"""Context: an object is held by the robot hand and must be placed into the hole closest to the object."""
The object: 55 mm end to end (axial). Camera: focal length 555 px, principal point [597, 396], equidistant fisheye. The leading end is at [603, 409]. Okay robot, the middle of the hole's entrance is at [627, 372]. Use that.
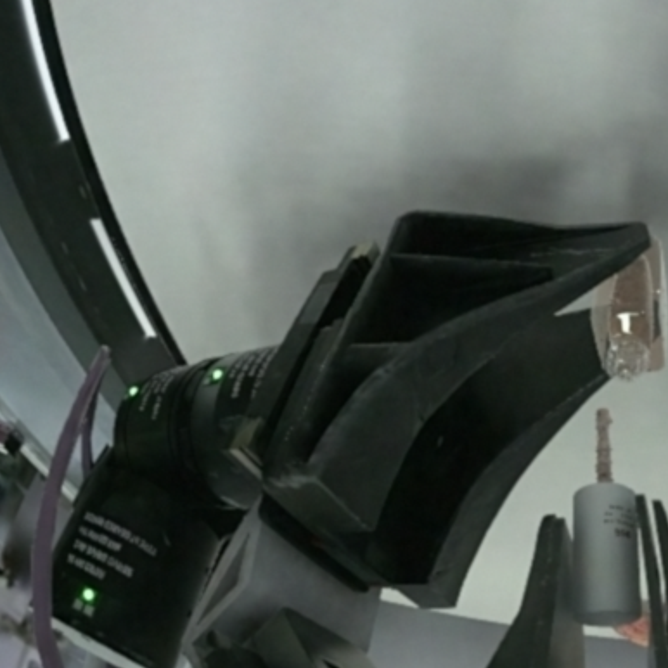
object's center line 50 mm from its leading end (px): [606, 600]
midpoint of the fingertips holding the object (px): [612, 557]
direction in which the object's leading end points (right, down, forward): [-0.01, -0.79, 0.62]
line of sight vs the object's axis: 53°
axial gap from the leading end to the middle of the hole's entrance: 15 mm
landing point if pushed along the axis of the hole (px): [607, 365]
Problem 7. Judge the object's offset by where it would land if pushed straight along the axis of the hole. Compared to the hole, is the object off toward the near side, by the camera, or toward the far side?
Toward the near side, 2 mm.
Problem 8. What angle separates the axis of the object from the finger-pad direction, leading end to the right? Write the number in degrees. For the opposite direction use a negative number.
+1
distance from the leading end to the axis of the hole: 6 mm
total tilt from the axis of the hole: 6°
